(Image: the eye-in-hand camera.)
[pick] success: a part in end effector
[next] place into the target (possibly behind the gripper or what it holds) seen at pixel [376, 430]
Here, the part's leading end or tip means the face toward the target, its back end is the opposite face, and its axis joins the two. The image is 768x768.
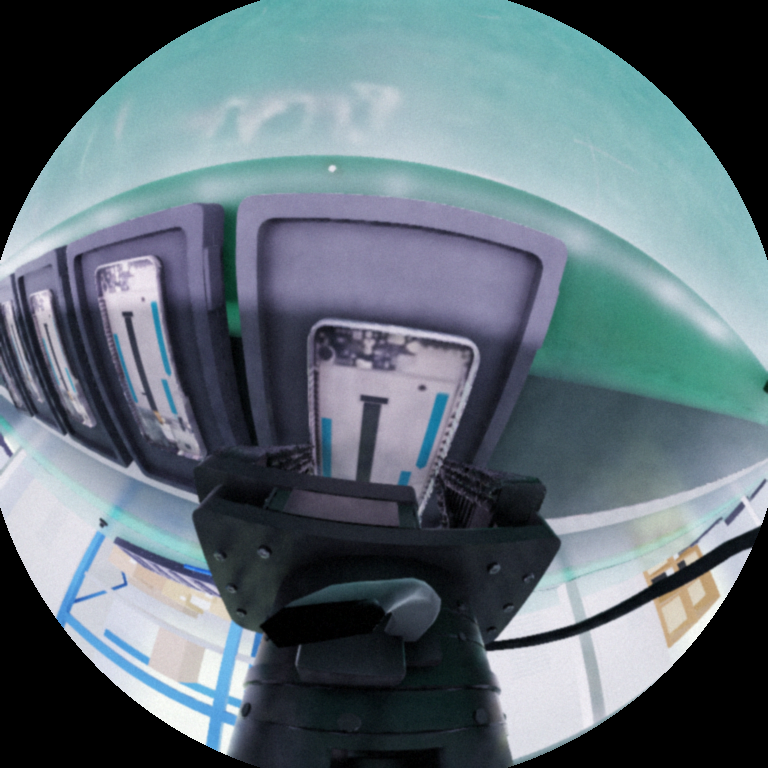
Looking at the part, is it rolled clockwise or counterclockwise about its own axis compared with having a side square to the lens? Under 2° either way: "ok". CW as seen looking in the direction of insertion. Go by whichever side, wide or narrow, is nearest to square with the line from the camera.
Clockwise
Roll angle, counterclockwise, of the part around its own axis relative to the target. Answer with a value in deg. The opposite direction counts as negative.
-1
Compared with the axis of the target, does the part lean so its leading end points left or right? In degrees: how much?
1° right
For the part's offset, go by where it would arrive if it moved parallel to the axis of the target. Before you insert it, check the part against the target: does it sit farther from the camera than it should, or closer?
Farther
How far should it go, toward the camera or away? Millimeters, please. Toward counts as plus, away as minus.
+12.5 mm
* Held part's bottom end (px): (376, 458)
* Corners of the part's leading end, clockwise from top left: (312, 314), (480, 338), (411, 528), (319, 517)
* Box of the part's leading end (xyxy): [312, 314, 480, 528]
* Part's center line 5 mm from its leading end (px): (376, 464)
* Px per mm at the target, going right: 1.7
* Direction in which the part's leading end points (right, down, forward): [0.04, -0.53, 0.85]
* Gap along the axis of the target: 10.8 mm
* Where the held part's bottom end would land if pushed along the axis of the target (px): (377, 445)
